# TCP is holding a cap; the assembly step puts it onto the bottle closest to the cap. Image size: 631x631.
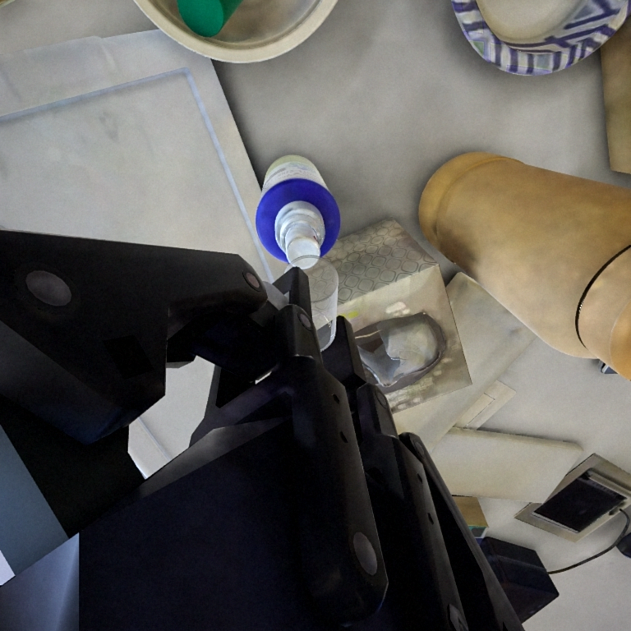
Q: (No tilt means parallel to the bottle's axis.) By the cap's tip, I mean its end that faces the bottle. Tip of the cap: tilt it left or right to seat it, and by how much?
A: Left by 8.3°
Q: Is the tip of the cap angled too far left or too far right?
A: Too far right
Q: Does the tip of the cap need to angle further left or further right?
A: Further left
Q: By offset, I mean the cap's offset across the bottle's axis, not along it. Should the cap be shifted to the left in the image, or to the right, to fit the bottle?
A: It should be shifted to the left.
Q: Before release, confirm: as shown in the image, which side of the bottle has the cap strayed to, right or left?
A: Right
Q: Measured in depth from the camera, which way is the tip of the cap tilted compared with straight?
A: Toward the camera
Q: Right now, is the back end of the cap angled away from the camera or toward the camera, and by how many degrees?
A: Away from the camera, 5.7 degrees
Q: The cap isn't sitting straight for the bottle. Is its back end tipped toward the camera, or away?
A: Away
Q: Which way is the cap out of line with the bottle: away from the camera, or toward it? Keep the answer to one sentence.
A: It is out of line away from the camera.
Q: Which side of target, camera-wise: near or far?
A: Far.
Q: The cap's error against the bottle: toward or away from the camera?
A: Away
